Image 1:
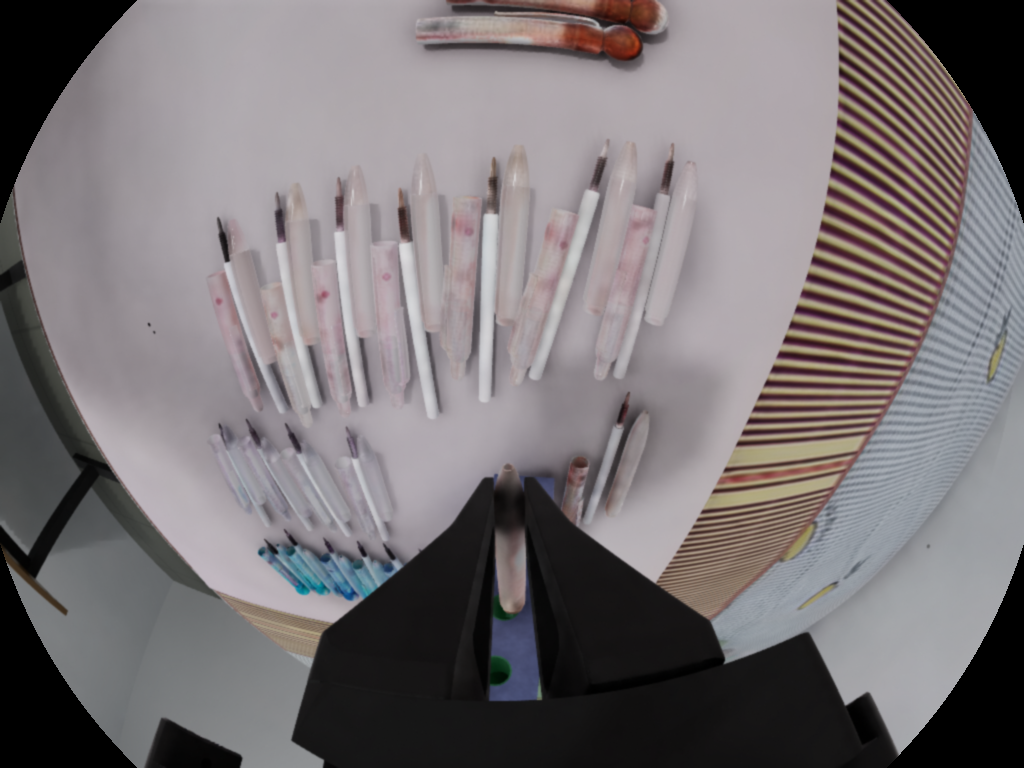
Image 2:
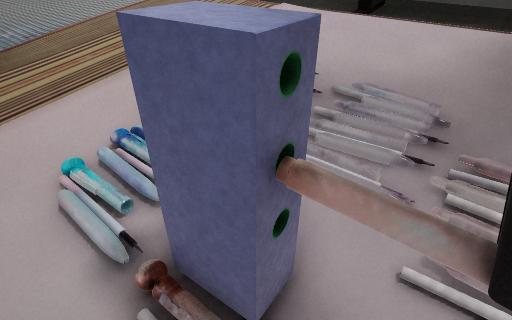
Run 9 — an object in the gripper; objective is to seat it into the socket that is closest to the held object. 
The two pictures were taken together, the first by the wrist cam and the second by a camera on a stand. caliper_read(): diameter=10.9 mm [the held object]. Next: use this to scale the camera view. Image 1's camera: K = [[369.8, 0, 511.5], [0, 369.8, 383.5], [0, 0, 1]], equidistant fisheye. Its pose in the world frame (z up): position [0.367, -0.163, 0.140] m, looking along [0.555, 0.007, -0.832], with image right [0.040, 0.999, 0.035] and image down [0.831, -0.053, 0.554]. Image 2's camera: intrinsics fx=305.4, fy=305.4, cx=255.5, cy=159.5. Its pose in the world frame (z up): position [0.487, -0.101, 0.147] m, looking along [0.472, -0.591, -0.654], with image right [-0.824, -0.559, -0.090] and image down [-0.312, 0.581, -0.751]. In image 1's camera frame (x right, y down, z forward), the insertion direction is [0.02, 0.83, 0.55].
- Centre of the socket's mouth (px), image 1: (504, 606)
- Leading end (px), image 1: (512, 605)
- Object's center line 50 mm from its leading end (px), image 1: (510, 542)
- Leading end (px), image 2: (282, 167)
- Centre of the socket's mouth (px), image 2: (285, 160)
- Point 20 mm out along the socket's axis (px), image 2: (338, 180)
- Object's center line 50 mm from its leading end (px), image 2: (437, 239)
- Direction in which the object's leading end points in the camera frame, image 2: [-0.81, -0.38, 0.44]
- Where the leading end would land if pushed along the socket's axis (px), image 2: (279, 166)
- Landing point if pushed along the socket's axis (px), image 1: (512, 606)

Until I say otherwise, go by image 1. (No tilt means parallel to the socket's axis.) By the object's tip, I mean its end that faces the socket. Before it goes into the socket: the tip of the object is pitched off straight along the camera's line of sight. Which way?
Toward the lens

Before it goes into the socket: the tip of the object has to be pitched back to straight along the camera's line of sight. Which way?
Away from the lens

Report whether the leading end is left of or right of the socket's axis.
Right

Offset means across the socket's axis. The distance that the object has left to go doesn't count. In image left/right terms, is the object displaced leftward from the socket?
No

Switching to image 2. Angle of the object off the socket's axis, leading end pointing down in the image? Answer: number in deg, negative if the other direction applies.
-3
